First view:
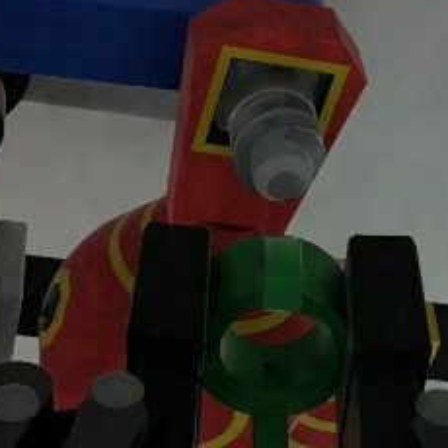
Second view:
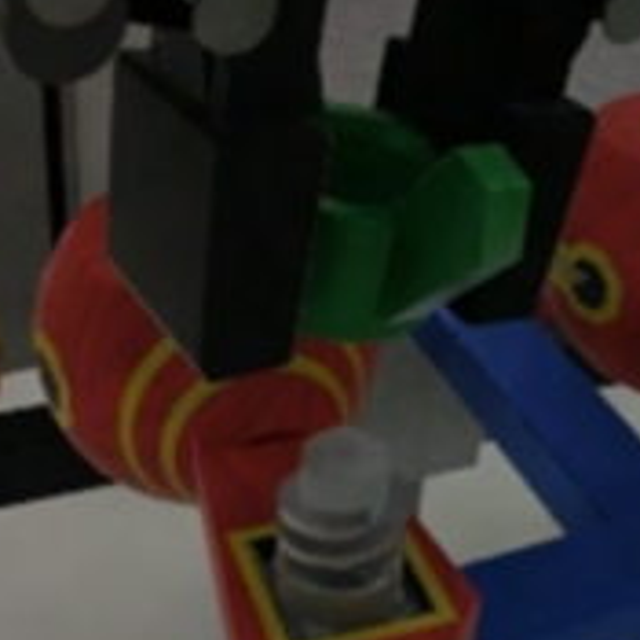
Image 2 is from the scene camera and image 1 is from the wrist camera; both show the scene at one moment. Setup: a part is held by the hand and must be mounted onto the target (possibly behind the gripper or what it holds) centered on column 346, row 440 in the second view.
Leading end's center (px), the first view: (270, 296)
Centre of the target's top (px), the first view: (283, 187)
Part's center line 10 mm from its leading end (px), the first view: (273, 350)
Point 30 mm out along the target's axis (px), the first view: (310, 379)
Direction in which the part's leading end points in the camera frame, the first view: [0.00, -0.59, 0.81]
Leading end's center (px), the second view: (325, 275)
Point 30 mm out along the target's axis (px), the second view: (373, 76)
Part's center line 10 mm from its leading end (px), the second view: (351, 167)
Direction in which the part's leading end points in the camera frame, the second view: [-0.23, 0.70, 0.68]
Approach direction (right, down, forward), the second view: [-0.09, 0.78, 0.62]
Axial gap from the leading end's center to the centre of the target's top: 0.011 m
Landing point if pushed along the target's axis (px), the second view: (319, 387)
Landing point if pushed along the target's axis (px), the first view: (263, 233)
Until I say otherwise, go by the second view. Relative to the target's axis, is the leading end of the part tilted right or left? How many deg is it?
8° left
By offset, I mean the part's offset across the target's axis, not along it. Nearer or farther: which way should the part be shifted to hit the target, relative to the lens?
Nearer
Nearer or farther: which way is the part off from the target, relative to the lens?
Farther
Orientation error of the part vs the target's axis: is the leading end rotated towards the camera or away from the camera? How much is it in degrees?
5° away
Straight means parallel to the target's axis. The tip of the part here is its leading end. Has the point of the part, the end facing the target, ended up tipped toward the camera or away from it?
Away from it
